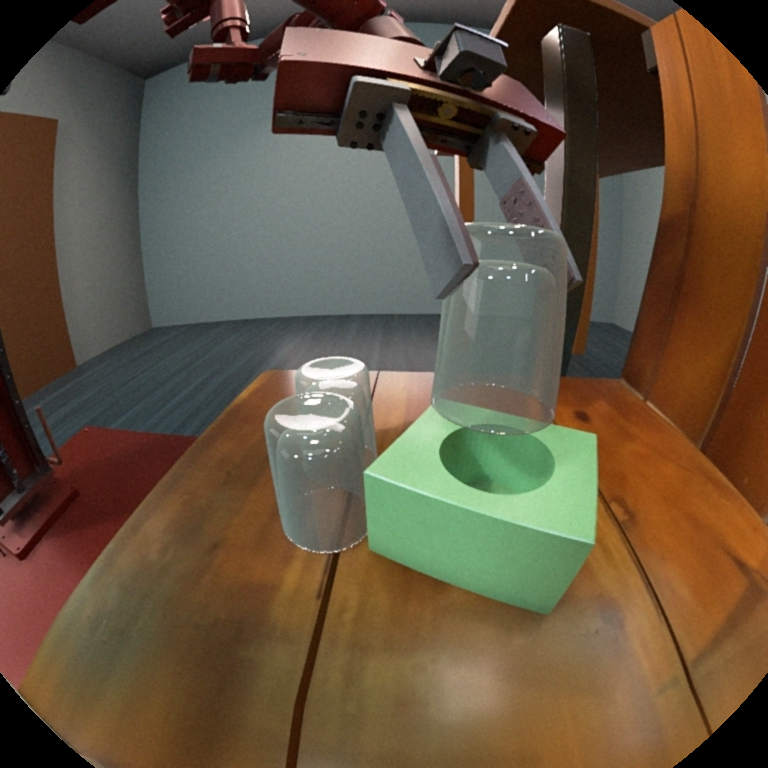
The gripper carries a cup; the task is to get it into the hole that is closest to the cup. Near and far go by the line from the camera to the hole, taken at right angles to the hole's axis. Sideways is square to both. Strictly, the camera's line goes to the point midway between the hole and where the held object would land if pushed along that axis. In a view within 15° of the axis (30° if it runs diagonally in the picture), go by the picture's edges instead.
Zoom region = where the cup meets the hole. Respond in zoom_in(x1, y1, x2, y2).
zoom_in(298, 40, 768, 510)
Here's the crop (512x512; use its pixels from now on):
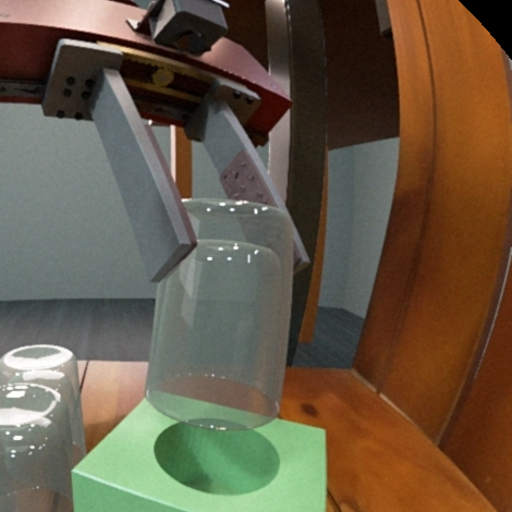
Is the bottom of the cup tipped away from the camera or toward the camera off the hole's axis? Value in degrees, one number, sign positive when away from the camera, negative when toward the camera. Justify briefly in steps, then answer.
If it were straight, the cup would be seen about 63° from end-on
It's seen about 68° from end-on
Its back end leans 68 - 63 = 5° away from the camera, so its bottom points toward the camera
=> -5
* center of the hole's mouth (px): [217, 451]
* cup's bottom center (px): [212, 398]
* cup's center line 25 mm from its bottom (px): [221, 330]
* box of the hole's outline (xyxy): [153, 418, 279, 495]
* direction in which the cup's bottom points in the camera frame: [-0.02, 0.94, 0.34]
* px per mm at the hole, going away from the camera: 1.4
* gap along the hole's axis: 23.2 mm
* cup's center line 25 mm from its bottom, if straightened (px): [220, 331]
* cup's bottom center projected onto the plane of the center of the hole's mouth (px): [203, 451]
